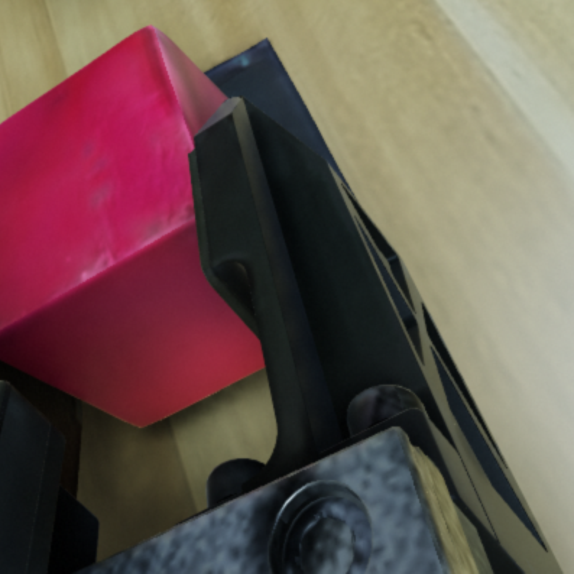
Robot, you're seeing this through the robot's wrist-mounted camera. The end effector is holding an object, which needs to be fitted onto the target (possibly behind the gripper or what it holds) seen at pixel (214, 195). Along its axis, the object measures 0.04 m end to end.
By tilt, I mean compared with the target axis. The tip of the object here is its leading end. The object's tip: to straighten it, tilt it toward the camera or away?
Away, by 13°.

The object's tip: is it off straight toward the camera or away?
Toward, by 13°.

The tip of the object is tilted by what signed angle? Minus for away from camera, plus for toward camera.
+13°

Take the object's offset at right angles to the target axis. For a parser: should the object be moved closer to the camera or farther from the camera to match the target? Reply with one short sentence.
It should be moved farther from the camera.

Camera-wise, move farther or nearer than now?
Farther

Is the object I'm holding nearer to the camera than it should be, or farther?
It's nearer than it should be.

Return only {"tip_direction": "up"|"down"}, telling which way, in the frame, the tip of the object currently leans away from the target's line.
{"tip_direction": "down"}

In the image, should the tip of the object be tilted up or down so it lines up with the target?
up

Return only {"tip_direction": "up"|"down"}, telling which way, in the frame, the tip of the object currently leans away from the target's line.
{"tip_direction": "down"}

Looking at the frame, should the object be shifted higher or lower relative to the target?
Higher
